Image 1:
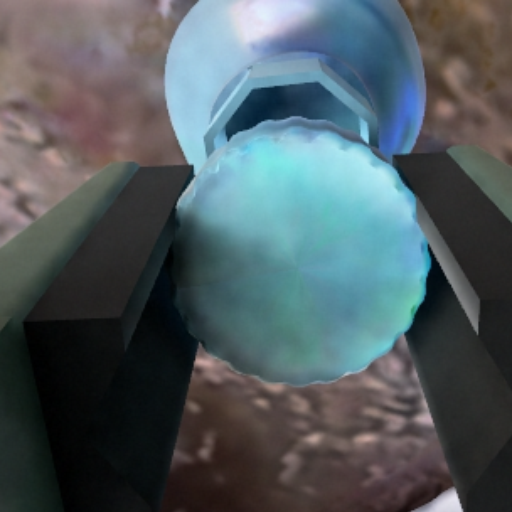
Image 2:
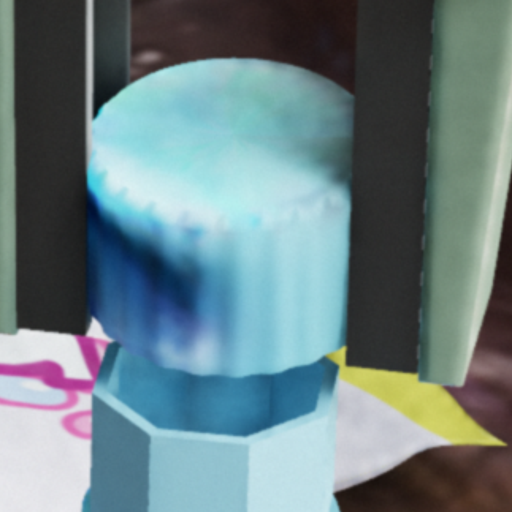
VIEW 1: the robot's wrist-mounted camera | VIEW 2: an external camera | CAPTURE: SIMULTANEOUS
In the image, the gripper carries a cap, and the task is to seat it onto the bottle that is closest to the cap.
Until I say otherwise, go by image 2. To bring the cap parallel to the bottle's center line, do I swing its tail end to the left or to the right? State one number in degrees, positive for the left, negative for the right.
-2

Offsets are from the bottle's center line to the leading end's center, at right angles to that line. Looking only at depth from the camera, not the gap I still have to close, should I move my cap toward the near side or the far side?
Toward the near side.

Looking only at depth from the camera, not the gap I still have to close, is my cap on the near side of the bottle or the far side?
It's on the far side.

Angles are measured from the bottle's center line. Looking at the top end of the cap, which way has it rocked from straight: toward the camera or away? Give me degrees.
Toward the camera, 7°
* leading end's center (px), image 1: (296, 232)
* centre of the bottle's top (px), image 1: (294, 163)
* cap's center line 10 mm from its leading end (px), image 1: (297, 248)
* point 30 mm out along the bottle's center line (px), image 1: (294, 231)
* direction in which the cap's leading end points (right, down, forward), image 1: [-0.01, -0.31, 0.95]
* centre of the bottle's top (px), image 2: (215, 378)
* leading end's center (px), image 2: (232, 287)
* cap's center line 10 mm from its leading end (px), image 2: (232, 210)
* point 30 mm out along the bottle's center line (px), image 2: (224, 126)
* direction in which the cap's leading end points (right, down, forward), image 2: [0.04, 0.80, 0.60]
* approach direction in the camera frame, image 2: [0.00, 0.86, 0.51]
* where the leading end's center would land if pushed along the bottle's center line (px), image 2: (230, 340)
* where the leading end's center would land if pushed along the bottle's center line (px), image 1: (296, 218)
